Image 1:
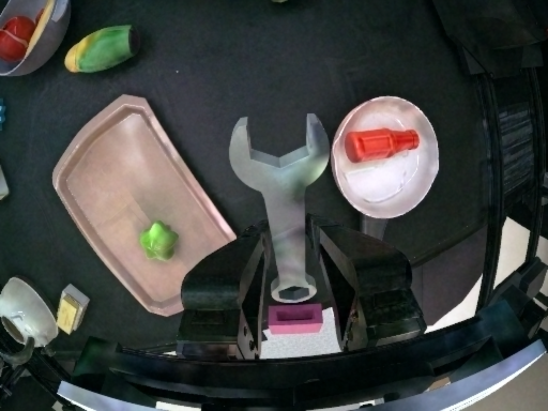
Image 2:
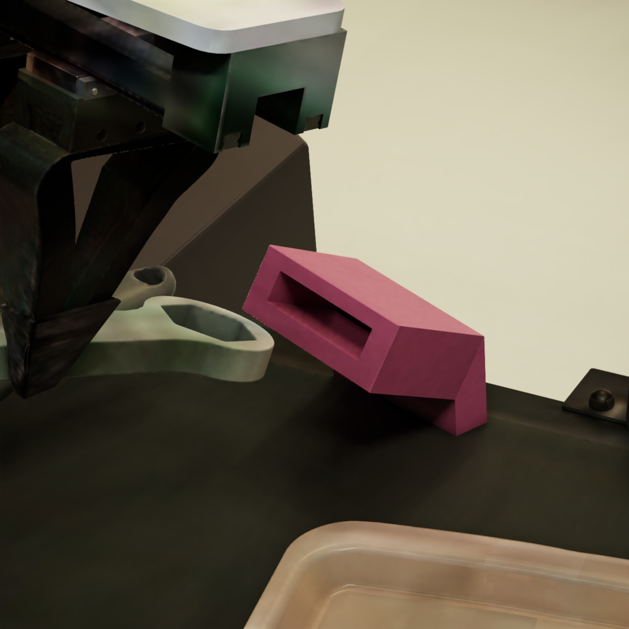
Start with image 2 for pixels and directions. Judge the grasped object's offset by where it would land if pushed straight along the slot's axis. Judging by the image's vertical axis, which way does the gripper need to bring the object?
Up

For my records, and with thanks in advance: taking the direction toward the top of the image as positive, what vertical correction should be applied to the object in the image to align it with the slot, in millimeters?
+8.3 mm

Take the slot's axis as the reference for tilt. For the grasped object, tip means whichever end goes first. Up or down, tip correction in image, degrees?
Down 5.0°

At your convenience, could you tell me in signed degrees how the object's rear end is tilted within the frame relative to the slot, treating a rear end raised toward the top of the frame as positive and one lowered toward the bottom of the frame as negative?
-5.0°

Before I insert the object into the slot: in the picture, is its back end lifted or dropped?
Dropped

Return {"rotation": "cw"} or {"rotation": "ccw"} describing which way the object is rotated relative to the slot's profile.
{"rotation": "ccw"}

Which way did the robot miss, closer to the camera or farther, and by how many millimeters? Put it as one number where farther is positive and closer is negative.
+2.5 mm

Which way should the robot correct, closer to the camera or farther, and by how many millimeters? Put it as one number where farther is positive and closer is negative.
-2.5 mm

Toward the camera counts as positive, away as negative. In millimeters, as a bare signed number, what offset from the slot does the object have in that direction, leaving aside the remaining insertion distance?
-2.5
